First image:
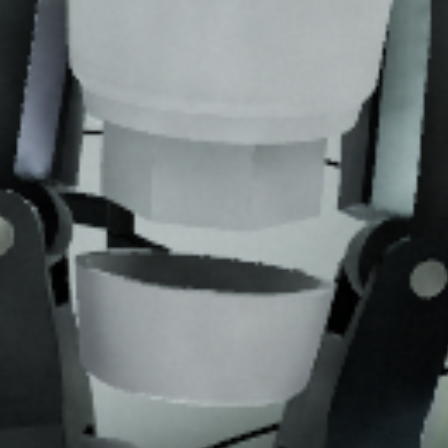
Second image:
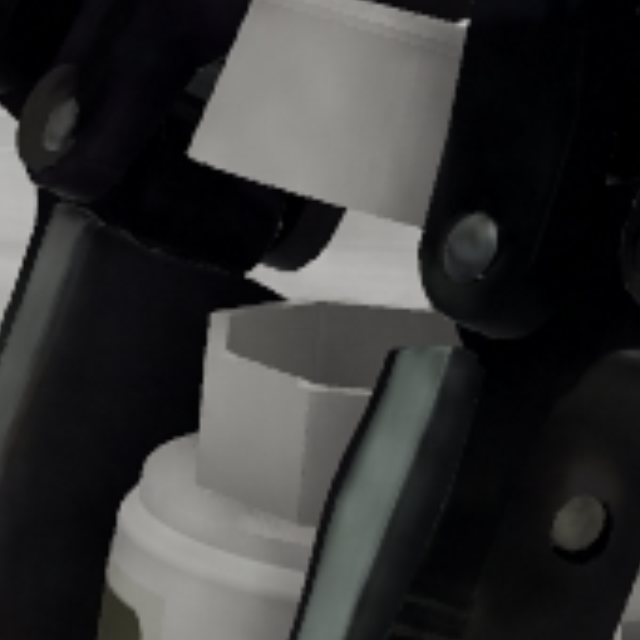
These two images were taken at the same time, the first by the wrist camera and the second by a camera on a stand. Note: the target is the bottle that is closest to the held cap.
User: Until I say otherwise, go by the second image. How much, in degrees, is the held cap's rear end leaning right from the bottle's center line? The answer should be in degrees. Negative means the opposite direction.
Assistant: 10
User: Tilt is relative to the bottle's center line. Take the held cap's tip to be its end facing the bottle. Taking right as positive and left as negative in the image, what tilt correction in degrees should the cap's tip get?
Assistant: 10°
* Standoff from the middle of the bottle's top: 10.0 mm
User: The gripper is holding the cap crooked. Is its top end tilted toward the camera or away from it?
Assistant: away
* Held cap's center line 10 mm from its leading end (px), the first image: (196, 348)
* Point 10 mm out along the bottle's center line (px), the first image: (209, 266)
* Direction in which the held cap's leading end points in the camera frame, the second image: [-0.25, 0.96, 0.08]
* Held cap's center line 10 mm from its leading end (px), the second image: (446, 83)
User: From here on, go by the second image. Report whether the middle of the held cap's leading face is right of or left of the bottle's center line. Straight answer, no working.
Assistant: Right
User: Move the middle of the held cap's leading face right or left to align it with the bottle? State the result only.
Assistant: Left
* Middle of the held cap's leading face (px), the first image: (204, 270)
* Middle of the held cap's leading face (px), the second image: (409, 213)
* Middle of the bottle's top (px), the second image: (385, 347)
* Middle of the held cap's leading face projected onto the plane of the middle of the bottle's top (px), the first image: (209, 195)
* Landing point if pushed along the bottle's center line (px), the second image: (397, 343)
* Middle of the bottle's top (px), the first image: (214, 191)
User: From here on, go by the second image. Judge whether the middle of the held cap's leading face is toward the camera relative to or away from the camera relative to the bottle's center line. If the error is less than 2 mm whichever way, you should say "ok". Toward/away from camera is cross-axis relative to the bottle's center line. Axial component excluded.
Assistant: ok
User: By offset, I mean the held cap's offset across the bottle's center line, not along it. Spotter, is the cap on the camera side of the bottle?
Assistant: No
